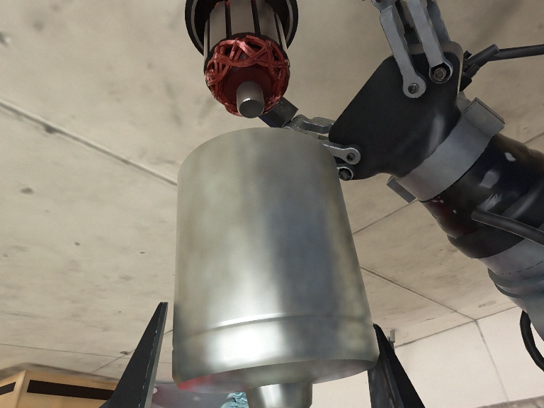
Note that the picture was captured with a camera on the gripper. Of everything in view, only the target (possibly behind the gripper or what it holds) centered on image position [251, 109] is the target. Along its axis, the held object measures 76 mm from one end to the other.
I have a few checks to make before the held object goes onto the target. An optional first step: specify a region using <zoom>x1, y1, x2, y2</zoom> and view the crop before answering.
<zoom>80, 50, 350, 320</zoom>
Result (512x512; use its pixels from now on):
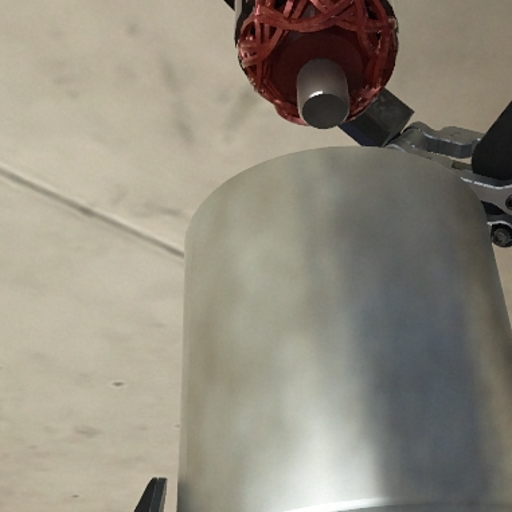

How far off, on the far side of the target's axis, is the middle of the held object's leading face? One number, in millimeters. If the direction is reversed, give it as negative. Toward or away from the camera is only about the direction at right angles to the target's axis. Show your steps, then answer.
Leading end at (338, 249), target at (324, 111)
Gap along the axis ≈ 35.7 mm
Pushed straight on, it lands at (326, 129)
Its miss has a component of 17.8 px farther from the camera
Scale that way ≈ 3.51 px/mm
Offset = 17.8 / 3.51 = 5.1 mm
Answer: 5.1

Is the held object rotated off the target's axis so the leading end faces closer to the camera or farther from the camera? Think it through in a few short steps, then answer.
Leading end at (338, 249)
50 mm back along its center line: (363, 503)
If it were straight, that would be at (361, 494)
The difference has a component of 10.1 px farther from the camera
At about 2.23 px/mm, that's 10.1 / 2.23 = 4.5 mm
Its back end leans asin(4.5 / 50) = 5° that way, so its leading end points closer to the camera
Answer: Closer

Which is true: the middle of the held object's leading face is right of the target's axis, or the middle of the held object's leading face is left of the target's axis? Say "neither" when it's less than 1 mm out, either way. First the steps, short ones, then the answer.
Leading end at (338, 249), target at (324, 111)
Gap along the axis ≈ 35.7 mm
Pushed straight on, it lands at (326, 129)
Its miss has a component of 0.0 px right
Scale that way ≈ 4.44 px/mm
Offset = 0.0 / 4.44 = 0.0 mm
Answer: neither

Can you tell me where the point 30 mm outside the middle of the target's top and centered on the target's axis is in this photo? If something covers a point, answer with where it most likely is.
(334, 210)

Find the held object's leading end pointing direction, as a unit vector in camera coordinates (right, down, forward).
[-0.10, -0.85, 0.52]
